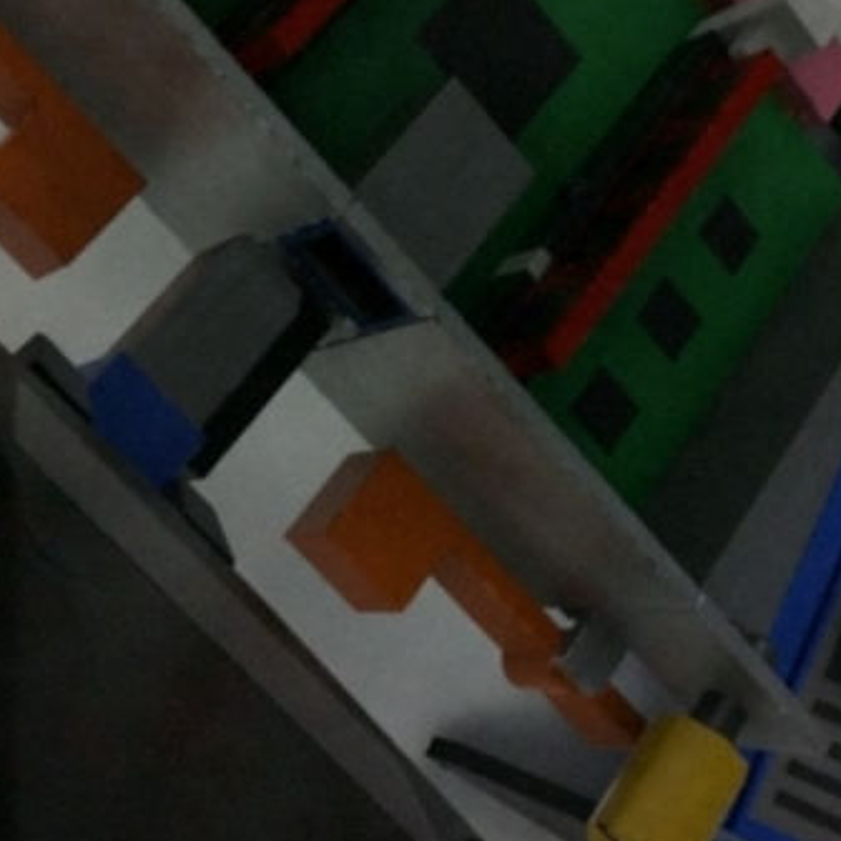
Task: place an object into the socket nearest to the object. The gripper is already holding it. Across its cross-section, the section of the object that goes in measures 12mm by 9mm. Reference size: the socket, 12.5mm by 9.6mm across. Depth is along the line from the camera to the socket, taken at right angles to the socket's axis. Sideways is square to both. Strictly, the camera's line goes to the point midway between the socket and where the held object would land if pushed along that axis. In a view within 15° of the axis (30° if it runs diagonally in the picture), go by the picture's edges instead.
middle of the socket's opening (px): (346, 279)
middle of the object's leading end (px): (261, 267)
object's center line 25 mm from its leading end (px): (131, 413)
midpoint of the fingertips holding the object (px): (70, 477)
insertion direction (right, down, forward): [0.57, -0.69, 0.45]
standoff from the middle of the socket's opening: 8.6 mm
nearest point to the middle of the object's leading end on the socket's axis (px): (306, 326)
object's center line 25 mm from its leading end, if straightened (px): (128, 414)
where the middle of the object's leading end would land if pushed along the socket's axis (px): (303, 220)

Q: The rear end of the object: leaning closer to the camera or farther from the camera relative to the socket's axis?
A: closer

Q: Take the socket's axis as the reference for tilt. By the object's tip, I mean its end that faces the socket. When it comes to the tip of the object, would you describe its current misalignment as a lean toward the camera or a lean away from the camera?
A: Away

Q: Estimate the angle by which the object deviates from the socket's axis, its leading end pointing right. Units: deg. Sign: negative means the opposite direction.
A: 0

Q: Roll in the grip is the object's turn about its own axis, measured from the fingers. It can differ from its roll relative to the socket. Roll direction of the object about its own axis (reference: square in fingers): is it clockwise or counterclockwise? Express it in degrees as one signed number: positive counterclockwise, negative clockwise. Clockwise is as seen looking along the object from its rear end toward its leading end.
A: -1

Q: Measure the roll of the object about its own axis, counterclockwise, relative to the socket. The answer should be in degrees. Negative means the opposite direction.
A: -1

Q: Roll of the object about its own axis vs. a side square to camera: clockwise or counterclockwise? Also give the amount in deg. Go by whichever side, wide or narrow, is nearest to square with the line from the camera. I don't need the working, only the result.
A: clockwise, 14°

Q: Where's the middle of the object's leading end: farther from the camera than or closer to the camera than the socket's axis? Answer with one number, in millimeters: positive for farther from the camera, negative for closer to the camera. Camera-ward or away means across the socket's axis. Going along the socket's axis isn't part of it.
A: -4.0
